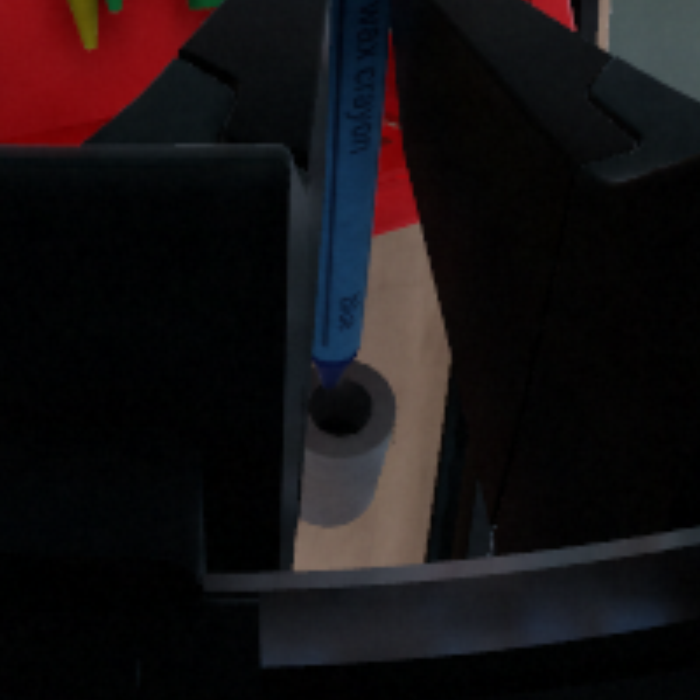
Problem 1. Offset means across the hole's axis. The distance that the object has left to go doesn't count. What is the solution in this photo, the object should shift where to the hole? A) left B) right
B
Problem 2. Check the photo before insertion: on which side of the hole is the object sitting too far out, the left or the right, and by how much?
The left, 2.2 mm
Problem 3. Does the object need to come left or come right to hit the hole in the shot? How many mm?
Right, 2.2 mm
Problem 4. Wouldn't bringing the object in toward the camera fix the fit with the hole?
Yes
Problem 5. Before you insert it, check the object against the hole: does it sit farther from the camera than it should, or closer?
Farther
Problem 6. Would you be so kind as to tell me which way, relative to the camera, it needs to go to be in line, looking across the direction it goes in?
Toward the camera
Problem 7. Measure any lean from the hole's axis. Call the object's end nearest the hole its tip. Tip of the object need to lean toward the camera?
No
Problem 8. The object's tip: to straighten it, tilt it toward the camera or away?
Away, by 6°.
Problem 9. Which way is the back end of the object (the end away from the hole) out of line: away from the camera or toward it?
Away from the camera
